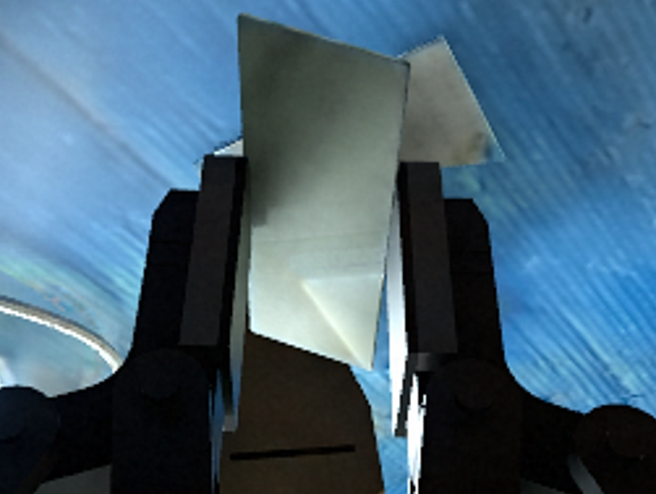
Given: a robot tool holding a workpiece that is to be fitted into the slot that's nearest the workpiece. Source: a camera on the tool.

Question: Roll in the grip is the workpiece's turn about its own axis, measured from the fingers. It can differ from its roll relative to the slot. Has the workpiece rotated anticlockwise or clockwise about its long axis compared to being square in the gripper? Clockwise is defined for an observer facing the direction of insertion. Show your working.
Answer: Across its leading end, its midline runs from (252, 329) to (370, 372)
Square in the fingers, that would run from (246, 349) to (374, 353)
So it's rolled about 22° clockwise
Final answer: Clockwise

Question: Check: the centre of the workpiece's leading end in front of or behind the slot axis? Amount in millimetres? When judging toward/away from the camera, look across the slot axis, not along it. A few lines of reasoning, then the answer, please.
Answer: Leading end at (310, 351), slot at (292, 452)
Gap along the axis ≈ 31.5 mm
Pushed straight in, it lands at (305, 443)
Its miss has a component of 10.4 px away from the viewer
Scale that way ≈ 4.22 px/mm
Offset = 10.4 / 4.22 = 2.5 mm
Final answer: 2.5 mm behind

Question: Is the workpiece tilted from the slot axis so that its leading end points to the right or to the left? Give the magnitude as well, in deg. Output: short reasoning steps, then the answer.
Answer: Leading end at (310, 351)
50 mm back along its center line: (318, 149)
If it were straight, that would be at (320, 149)
The difference has a component of 2.5 px to the left
At about 6.73 px/mm, that's 2.5 / 6.73 = 0.4 mm
Its back end leans asin(0.4 / 50) = 0° that way
Final answer: 0°

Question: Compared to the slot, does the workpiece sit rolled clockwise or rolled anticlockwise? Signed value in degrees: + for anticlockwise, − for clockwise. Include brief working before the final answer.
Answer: Across its leading end, its midline runs from (252, 329) to (370, 372)
Matched to the slot, that would run from (246, 355) to (374, 346)
So it's rolled about 29° clockwise
Final answer: -29
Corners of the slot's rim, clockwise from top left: (229, 453), (354, 444), (355, 452), (229, 461)
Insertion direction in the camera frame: [-0.02, 0.66, 0.75]
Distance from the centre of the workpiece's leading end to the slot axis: 3.6 mm
